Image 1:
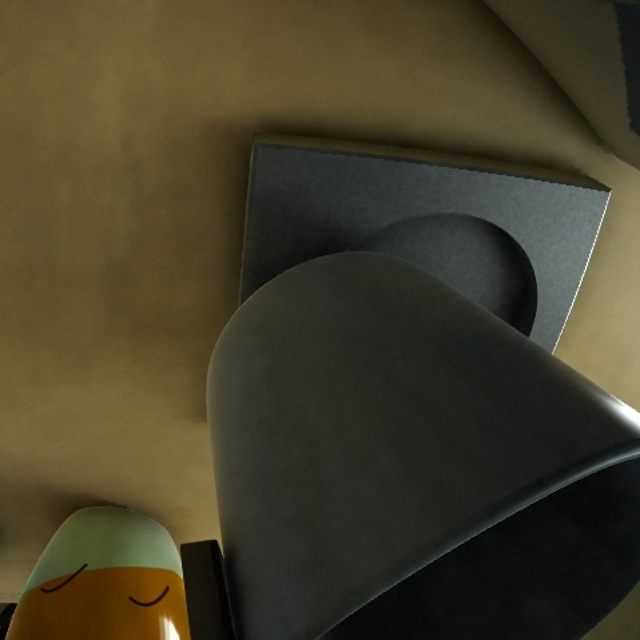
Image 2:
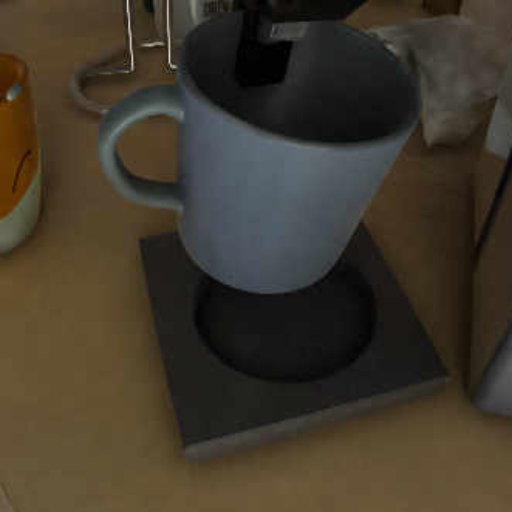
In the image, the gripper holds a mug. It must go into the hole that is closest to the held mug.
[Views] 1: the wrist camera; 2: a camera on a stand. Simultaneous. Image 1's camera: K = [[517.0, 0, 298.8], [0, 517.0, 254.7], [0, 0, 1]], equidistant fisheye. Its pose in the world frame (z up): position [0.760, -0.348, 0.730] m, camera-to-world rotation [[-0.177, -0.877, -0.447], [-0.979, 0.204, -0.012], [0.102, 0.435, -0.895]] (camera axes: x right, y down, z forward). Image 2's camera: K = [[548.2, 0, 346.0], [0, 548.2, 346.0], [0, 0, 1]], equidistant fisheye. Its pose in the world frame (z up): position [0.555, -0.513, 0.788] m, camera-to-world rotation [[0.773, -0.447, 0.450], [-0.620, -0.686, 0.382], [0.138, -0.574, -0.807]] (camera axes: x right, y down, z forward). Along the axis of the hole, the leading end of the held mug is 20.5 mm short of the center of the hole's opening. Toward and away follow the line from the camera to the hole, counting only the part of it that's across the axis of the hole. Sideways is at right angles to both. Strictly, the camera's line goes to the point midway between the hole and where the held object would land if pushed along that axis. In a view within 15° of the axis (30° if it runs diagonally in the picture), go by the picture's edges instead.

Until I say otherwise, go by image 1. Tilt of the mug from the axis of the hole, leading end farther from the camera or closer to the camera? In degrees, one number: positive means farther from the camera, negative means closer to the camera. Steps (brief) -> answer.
If it were straight, the mug would be seen about 41° from end-on
It's seen about 39° from end-on
Its back end leans 41 - 39 = 2° closer to the camera, so its leading end points farther from the camera
Answer: 2
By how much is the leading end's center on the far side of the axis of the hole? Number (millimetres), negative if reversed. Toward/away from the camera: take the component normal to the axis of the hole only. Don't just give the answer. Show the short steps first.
Image 1: leading end at [341, 376], hole at [425, 331]
Image 2: leading end at [261, 224], hole at [285, 303]
Let g be the gap along the axis, d the offset away from image 1's camera, and s the offset to the right in image 1
s ≈ -29.5 mm
In image 1 it looks -0.1 mm out along the axis: 0.64 g + 0.76 d + 0.1 s = -0.1
In image 2 it looks 35.4 mm out along the axis: 0.64 g - 0.6 d - 0.49 s = 35.4
Solving: g = 20.3 mm, d = -13.3 mm
Answer: -13.3
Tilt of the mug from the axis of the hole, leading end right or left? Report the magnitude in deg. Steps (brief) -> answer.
Leading end at [341, 376]
50 mm back along its center line: [415, 496]
If it were straight, that would be at [378, 515]
The difference has a component of 41.1 px right
At about 4.59 px/mm, that's 41.1 / 4.59 = 9.0 mm
Its back end leans asin(9.0 / 50) = 10° that way, so its leading end points left
Answer: left, 10°
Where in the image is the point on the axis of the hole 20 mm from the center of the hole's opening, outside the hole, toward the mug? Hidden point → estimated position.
[445, 367]
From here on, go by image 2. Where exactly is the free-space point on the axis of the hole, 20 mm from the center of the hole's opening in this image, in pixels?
[288, 273]
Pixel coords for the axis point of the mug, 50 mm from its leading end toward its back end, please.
[282, 144]
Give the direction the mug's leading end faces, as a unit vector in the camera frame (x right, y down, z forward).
[-0.28, 0.47, 0.84]
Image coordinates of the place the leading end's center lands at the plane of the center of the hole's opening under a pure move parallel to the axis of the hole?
[260, 255]
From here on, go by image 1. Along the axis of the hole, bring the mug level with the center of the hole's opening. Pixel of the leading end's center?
[330, 336]
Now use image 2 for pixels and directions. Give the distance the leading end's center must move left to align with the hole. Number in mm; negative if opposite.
-13.2
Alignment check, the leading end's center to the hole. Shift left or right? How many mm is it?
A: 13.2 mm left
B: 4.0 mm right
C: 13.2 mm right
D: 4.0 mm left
C
